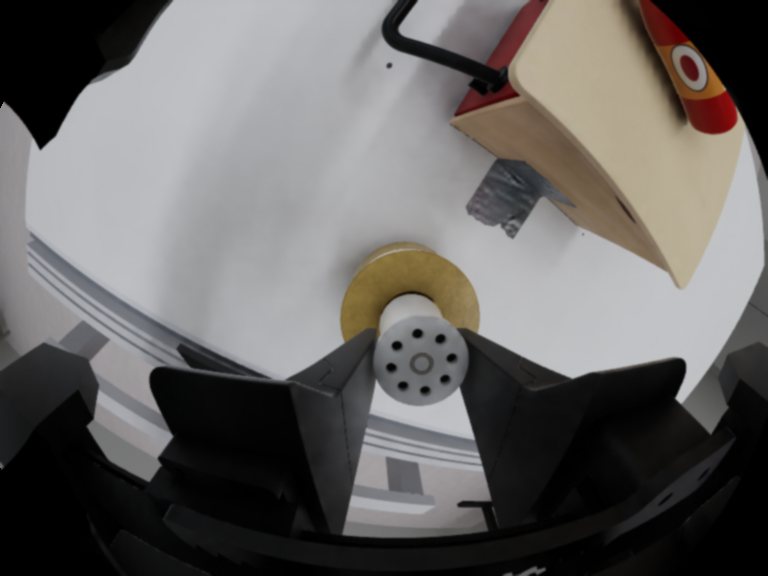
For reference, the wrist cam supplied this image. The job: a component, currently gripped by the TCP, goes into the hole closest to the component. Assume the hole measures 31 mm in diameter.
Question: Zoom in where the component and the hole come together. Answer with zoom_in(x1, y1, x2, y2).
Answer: zoom_in(360, 250, 510, 400)
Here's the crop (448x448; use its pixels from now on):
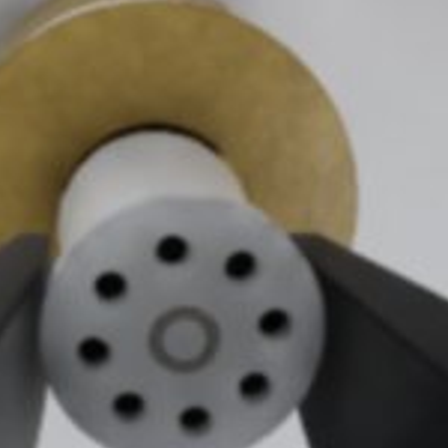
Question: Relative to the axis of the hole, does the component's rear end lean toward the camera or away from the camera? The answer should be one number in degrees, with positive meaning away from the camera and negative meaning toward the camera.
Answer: -3
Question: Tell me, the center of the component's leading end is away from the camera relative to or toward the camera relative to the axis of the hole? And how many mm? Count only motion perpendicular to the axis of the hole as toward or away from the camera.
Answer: 0.4 mm away
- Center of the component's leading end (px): [152, 223]
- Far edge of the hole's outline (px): [174, 300]
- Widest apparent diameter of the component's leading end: 185 px
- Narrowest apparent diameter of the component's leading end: 179 px
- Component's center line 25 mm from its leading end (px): [163, 263]
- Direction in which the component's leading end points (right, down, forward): [0.03, -0.09, 1.00]
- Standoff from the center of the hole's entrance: 3.1 mm
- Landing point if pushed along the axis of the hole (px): [151, 218]
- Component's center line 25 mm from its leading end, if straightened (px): [165, 273]
